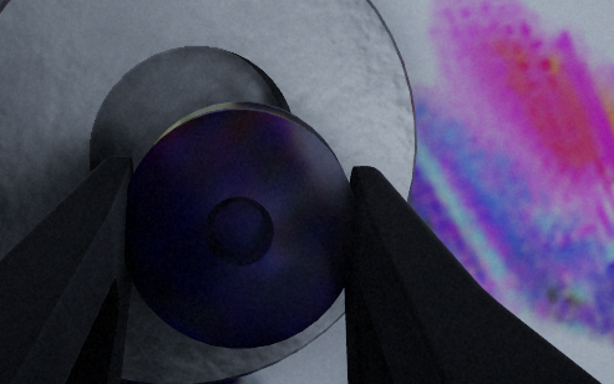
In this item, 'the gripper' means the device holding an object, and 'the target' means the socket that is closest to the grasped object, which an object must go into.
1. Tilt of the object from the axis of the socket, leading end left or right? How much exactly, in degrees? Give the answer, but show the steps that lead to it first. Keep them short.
Leading end at (241, 209)
10 mm back along its center line: (239, 228)
If it were straight, that would be at (259, 229)
The difference has a component of 20.1 px left
At about 8.37 px/mm, that's 20.1 / 8.37 = 2.4 mm
Its tail end leans asin(2.4 / 10) = 14° that way, so its leading end points right
So: 14° right
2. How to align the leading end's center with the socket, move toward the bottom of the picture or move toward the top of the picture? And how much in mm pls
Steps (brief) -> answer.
Leading end at (241, 209), socket at (195, 151)
Gap along the axis ≈ 8.0 mm
Pushed straight in, it lands at (228, 195)
Its miss has a component of 45.3 px toward the bottom of the picture
Scale that way ≈ 7.38 px/mm
Offset = 45.3 / 7.38 = 6.1 mm
So: 6.1 mm up
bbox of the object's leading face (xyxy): [132, 100, 350, 317]
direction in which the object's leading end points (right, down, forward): [0.02, 0.00, 1.00]
